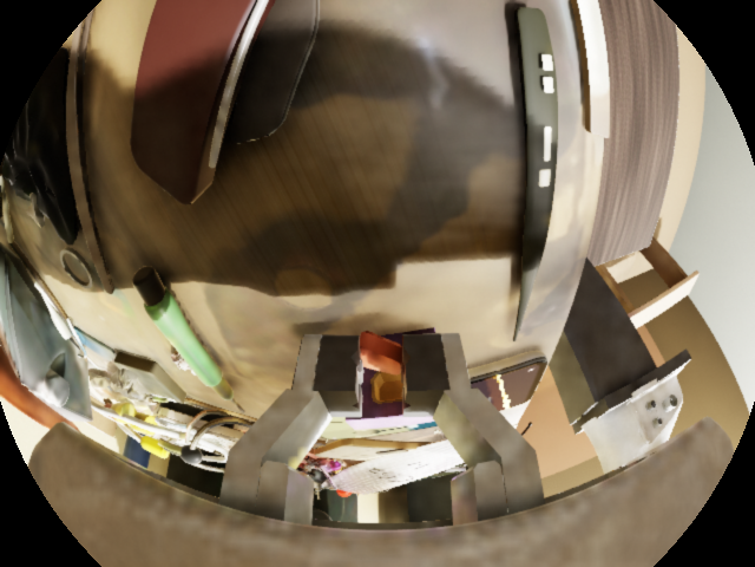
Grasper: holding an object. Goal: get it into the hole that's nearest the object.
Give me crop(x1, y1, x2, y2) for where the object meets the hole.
crop(340, 310, 470, 440)
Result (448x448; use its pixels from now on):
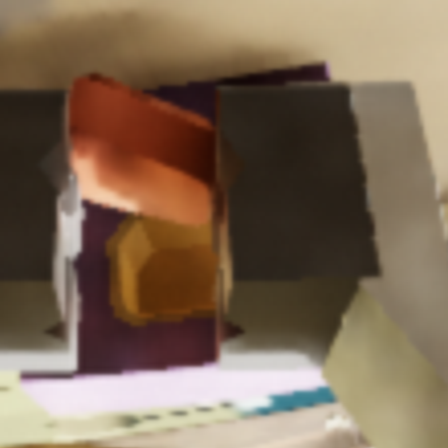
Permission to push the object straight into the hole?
No. Swing the object's back end 5.0° left and 5.1° away from the camera, pivoting on its leading end. Twist it 20.3° counterclockwise, as seen from its back end. Shift the object 3.0 mm right. Then push it straight in.
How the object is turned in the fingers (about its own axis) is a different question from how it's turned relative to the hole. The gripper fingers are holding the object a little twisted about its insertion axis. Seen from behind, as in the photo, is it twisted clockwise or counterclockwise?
Clockwise
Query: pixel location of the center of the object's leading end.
(148, 188)
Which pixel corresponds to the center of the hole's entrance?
(208, 258)
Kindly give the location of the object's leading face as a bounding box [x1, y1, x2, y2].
[76, 147, 222, 231]
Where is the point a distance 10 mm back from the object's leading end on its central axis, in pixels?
(139, 135)
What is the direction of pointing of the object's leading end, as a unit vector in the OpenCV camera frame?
[0.09, 0.66, 0.74]
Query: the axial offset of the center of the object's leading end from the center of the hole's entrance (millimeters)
16.9 mm
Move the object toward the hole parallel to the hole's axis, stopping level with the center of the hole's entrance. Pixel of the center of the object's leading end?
(179, 264)
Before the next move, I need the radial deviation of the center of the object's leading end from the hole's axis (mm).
3.0 mm
